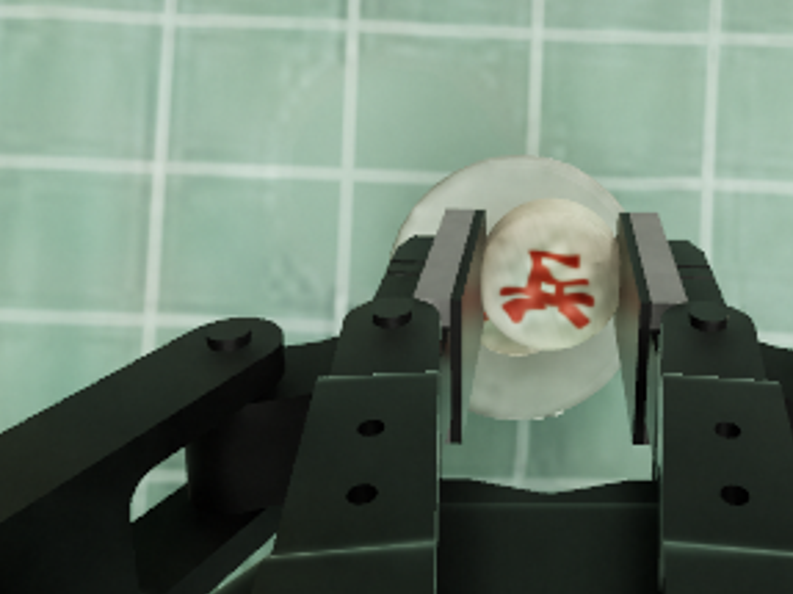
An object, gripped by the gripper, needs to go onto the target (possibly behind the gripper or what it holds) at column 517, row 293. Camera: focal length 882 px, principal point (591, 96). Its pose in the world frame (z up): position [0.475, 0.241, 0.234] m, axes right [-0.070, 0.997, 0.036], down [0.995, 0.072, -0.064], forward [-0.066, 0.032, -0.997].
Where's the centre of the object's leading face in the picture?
(550, 262)
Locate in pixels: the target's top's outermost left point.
(454, 293)
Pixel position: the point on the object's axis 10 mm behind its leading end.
(550, 285)
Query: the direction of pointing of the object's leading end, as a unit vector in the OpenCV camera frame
[-0.04, -0.20, 0.98]
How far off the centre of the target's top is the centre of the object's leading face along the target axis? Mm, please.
Hard to tell when looking along the axis: roughly 7 to 26 mm. A side view would help.
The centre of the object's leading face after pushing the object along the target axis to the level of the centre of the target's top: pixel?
(551, 251)
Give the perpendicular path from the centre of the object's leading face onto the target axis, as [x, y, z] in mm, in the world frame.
[8.8, -6.2, 0.0]
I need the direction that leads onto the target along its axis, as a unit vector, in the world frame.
[0.00, 0.00, -1.00]
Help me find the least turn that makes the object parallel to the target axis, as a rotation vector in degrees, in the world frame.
[1, -15, 0]
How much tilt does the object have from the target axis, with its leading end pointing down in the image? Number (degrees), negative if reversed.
-15
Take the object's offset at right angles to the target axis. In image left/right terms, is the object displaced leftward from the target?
No
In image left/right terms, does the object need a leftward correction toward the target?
Yes
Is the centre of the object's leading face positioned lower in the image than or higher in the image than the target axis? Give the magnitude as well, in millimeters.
8.3 mm higher
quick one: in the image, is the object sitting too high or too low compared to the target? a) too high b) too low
a
